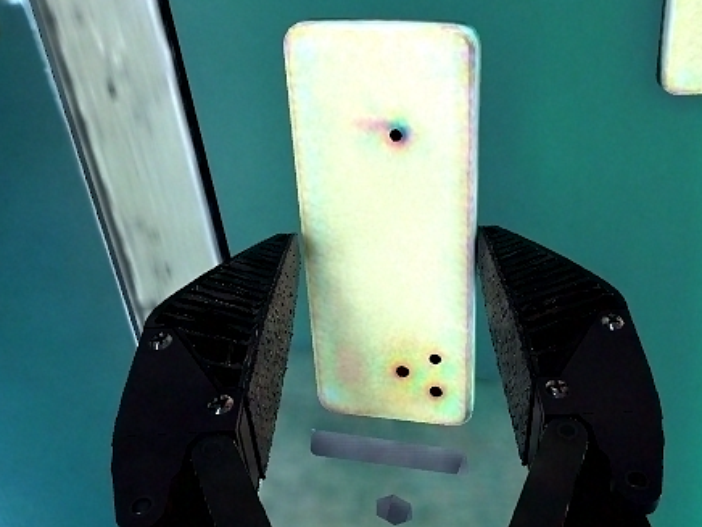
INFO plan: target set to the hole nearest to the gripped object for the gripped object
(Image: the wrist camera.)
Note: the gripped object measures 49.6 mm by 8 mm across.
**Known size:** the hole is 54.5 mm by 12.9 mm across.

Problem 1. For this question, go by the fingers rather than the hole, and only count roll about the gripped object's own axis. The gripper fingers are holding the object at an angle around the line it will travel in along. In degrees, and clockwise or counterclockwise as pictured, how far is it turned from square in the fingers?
14 degrees, clockwise
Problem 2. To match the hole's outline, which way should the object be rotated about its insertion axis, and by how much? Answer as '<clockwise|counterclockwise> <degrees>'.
counterclockwise 15
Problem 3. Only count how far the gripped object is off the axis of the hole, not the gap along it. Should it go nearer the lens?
No
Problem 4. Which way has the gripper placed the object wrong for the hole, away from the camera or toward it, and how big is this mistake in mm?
Toward the camera, 7.5 mm.
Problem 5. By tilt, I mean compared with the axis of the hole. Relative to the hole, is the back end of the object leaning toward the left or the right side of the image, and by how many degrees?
Toward the left side, 14 degrees
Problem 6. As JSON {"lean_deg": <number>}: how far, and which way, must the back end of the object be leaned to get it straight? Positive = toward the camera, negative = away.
{"lean_deg": -5}
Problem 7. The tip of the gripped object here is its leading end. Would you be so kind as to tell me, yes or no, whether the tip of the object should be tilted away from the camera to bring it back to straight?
No
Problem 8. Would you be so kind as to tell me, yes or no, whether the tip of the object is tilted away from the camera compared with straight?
Yes
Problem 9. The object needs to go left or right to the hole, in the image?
Right
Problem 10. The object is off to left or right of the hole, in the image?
Left
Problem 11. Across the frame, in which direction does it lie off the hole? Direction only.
left
